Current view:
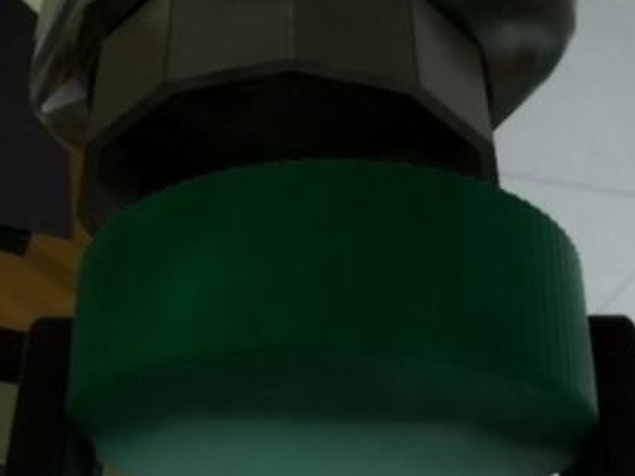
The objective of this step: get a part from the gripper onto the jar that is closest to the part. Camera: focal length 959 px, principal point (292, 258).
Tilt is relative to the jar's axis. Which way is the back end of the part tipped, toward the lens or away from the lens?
Away from the lens

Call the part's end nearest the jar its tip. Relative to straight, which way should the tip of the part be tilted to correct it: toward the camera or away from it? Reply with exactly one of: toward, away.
away

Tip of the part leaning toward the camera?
Yes

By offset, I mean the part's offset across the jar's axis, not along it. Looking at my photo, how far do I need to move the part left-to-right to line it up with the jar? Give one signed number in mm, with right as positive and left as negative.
-5 mm

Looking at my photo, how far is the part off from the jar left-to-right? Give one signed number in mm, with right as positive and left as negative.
+5 mm

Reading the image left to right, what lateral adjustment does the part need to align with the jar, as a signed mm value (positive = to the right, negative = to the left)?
-5 mm

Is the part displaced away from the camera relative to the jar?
Yes
